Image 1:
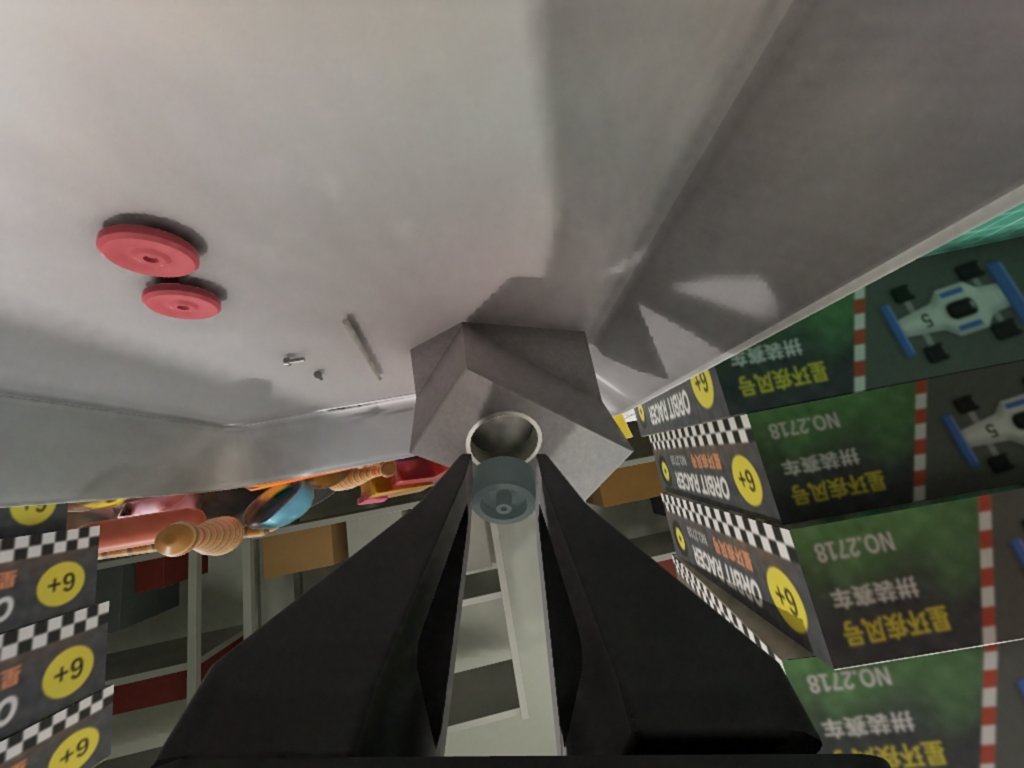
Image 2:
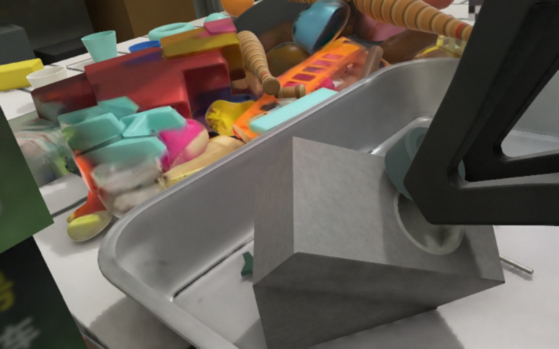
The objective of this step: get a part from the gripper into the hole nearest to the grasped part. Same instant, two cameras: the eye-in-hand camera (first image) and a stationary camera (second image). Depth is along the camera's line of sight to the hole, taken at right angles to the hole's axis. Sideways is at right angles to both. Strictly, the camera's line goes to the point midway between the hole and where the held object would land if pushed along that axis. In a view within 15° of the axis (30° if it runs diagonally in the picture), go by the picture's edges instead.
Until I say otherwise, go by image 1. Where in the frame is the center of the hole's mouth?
(504, 442)
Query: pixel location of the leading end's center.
(504, 477)
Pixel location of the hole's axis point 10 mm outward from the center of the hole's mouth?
(509, 464)
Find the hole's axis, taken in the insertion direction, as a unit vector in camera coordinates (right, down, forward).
[-0.15, -0.51, 0.85]
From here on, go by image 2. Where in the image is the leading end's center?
(412, 175)
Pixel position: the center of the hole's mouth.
(429, 214)
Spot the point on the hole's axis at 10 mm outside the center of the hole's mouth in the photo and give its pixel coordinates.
(451, 201)
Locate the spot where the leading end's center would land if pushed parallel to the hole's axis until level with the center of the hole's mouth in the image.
(407, 179)
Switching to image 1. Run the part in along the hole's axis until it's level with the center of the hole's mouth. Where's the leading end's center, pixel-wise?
(503, 471)
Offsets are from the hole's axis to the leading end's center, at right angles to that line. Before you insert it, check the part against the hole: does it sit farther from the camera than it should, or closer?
Farther
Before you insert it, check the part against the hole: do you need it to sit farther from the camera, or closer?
Closer
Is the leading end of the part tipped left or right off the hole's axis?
Right
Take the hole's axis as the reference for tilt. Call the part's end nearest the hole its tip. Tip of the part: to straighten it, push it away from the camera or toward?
Away
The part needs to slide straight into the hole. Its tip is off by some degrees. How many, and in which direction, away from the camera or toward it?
2 degrees, toward the camera.
